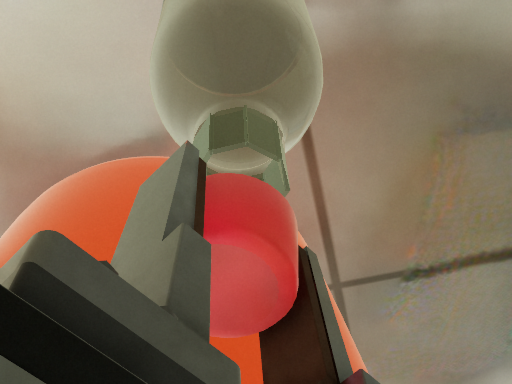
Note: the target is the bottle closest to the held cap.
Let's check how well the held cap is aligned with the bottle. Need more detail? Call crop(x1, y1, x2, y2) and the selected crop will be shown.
crop(120, 110, 370, 360)
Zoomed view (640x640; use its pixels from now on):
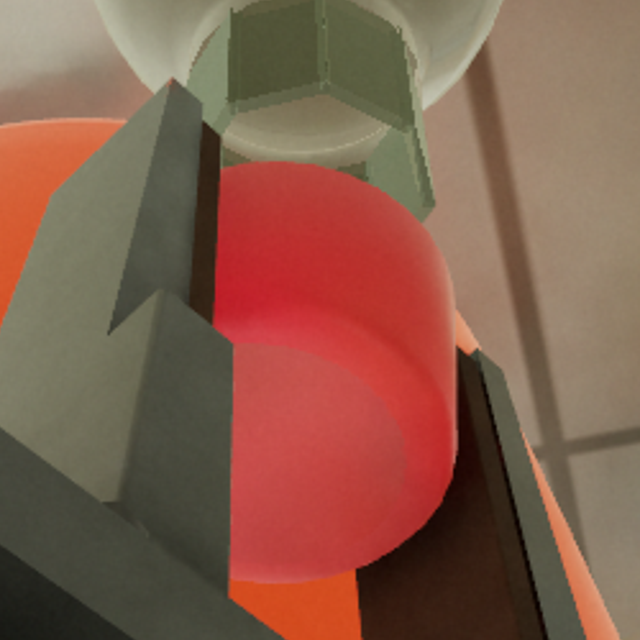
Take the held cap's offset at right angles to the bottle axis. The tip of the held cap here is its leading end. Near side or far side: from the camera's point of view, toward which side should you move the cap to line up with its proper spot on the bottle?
Near side
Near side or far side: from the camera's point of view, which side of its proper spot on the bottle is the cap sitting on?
Far side
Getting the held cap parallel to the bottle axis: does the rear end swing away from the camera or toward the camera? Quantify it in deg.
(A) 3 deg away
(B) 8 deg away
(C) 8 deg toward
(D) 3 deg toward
A
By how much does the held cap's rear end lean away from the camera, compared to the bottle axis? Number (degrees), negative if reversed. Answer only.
-3
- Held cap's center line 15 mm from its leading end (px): (271, 397)
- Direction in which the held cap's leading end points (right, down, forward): [0.05, -0.53, 0.85]
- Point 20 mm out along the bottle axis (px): (312, 317)
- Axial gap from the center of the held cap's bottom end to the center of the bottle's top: 14.6 mm
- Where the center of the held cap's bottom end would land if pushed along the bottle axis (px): (285, 206)
